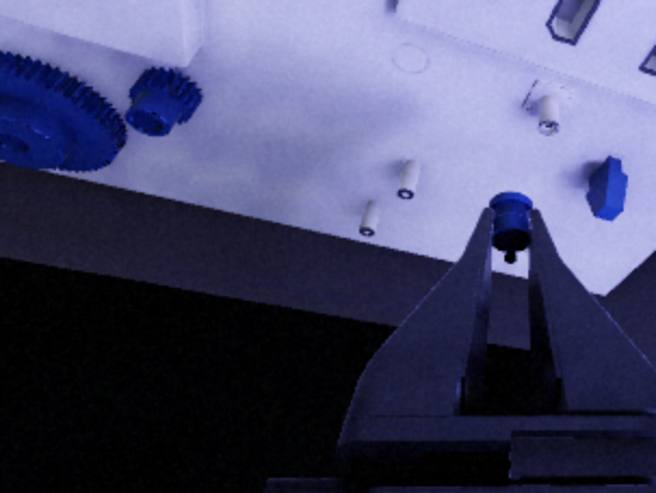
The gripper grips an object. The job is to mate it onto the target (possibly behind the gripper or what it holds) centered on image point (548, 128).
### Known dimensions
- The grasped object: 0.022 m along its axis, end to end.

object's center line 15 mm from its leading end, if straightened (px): (508, 242)
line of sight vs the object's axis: 51.7 degrees
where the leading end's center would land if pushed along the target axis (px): (516, 119)
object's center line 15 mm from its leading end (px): (509, 242)
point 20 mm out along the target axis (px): (548, 168)
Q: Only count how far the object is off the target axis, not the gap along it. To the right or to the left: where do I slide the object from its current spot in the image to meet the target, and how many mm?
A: To the right, 12.7 mm
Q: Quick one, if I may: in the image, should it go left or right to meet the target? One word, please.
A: right
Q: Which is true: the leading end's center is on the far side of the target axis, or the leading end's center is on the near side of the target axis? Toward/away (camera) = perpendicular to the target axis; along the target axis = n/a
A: near side
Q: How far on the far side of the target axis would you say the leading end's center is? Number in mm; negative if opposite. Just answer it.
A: -4.6
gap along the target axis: 40.2 mm
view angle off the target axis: 45.7 degrees
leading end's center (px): (511, 204)
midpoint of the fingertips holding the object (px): (513, 223)
